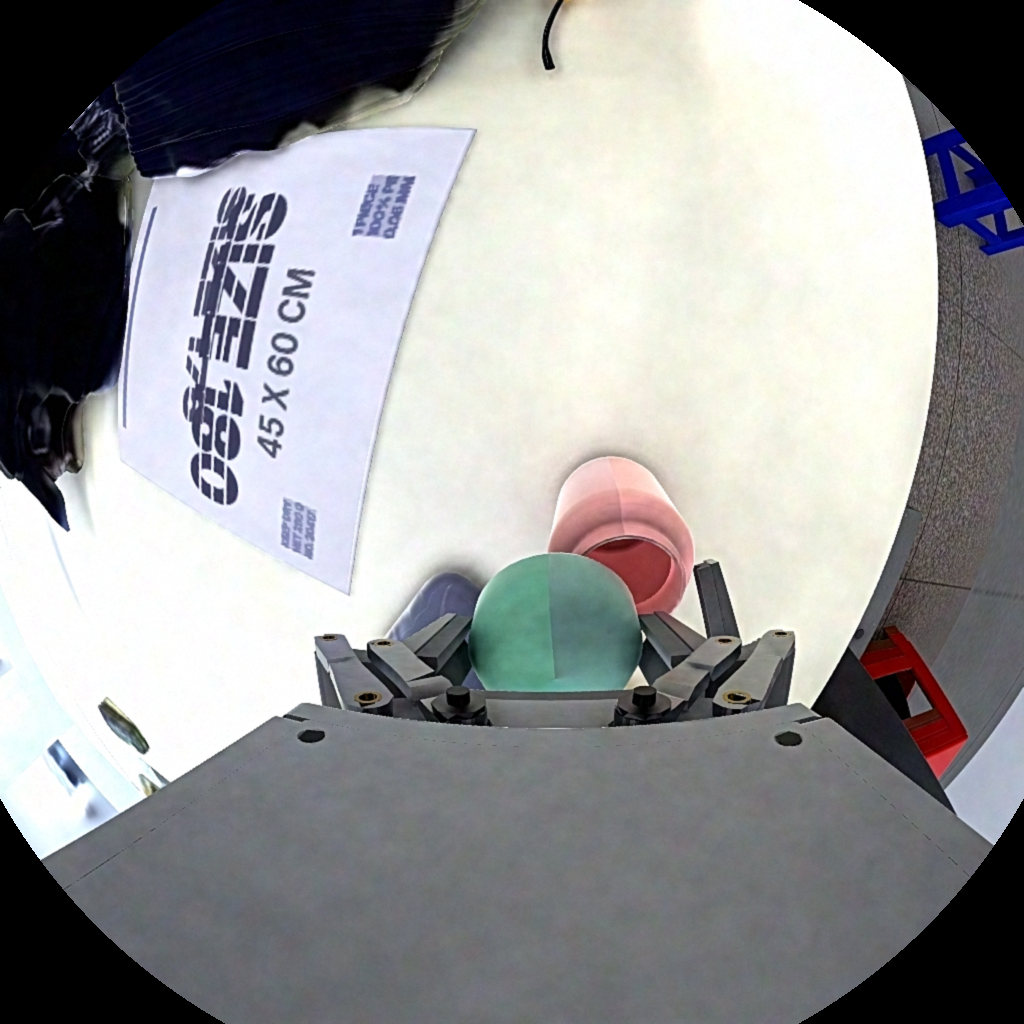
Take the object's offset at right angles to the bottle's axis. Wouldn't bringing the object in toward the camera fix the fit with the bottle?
Yes
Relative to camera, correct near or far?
Near
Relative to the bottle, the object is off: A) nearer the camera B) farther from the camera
B
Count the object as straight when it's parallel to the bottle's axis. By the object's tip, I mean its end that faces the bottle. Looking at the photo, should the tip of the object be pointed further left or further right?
It should be pointed further right.
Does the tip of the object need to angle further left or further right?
Further right
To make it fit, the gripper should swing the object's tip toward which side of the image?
Right
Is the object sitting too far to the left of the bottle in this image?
Yes
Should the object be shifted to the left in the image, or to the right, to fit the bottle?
It should be shifted to the right.
